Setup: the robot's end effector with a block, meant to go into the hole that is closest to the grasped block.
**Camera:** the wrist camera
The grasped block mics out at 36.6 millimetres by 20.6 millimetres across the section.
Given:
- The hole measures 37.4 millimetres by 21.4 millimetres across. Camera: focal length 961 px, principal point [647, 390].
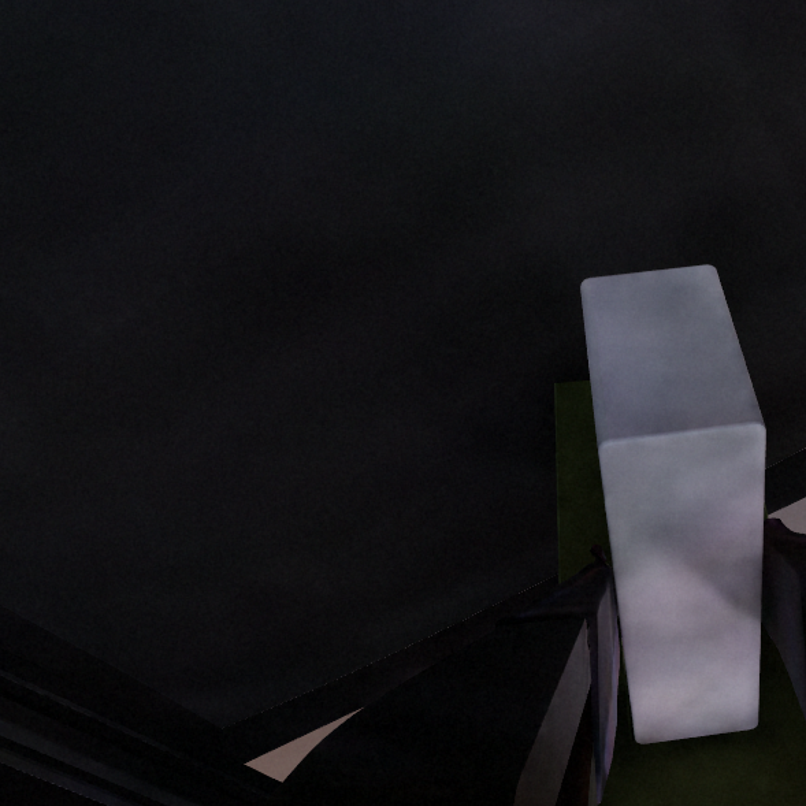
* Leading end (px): [681, 645]
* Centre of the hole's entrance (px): [680, 639]
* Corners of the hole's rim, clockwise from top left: [615, 563], [723, 552], [756, 727], [629, 740]
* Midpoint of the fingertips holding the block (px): [681, 559]
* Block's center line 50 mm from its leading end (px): [669, 442]
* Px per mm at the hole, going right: 5.5
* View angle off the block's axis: 35°
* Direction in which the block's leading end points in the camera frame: [0.06, 0.76, 0.64]
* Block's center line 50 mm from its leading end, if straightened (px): [673, 447]
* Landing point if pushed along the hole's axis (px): [682, 648]

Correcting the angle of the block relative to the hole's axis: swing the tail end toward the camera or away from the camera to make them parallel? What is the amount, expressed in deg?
Toward, 1°

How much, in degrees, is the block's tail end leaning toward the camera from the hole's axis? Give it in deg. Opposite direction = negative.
-1

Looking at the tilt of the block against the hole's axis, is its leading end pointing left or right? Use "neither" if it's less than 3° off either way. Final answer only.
neither

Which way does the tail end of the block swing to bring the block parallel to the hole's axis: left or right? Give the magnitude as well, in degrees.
Right, 1°

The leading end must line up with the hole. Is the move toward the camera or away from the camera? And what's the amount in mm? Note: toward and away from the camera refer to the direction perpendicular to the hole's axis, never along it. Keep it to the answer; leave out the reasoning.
Away, 2.1 mm

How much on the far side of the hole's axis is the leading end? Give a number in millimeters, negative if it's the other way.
-2.1

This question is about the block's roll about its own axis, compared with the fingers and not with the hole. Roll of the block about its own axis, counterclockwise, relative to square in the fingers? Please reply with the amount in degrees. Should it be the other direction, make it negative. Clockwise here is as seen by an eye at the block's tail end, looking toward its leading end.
2

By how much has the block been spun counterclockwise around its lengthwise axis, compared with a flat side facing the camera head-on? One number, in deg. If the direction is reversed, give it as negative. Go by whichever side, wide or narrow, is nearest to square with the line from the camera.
5

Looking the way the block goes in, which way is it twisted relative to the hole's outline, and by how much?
Counterclockwise, 2°

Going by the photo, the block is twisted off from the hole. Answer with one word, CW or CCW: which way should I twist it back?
CW
